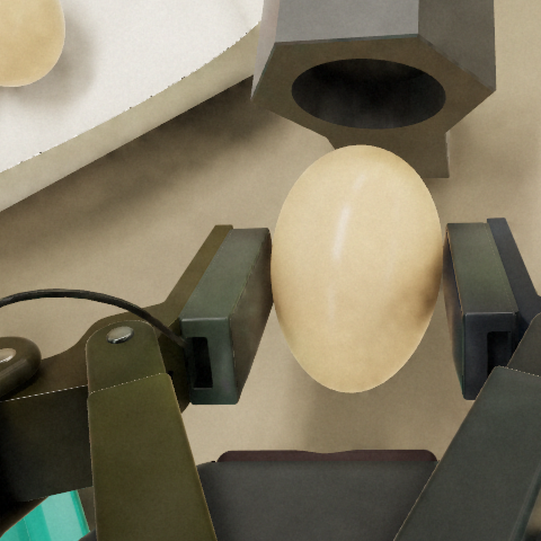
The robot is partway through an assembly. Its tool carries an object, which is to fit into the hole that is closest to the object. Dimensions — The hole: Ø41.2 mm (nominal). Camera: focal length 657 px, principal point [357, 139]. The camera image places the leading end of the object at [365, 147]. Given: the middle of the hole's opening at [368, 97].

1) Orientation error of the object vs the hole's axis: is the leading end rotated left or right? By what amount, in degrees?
1 deg right
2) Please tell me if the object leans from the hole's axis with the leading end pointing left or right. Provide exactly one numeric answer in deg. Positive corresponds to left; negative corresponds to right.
-1
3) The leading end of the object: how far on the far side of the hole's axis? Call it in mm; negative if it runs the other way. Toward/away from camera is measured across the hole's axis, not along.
0.5
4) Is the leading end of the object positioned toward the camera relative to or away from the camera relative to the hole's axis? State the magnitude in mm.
0.5 mm away
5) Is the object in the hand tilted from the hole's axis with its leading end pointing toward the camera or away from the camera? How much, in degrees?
8 deg toward
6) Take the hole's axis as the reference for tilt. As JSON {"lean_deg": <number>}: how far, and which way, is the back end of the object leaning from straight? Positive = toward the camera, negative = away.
{"lean_deg": -8}
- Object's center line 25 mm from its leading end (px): [358, 243]
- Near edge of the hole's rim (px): [370, 58]
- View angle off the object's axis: 75 deg
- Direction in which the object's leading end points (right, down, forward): [0.08, -0.96, 0.26]
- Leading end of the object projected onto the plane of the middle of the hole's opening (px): [368, 98]
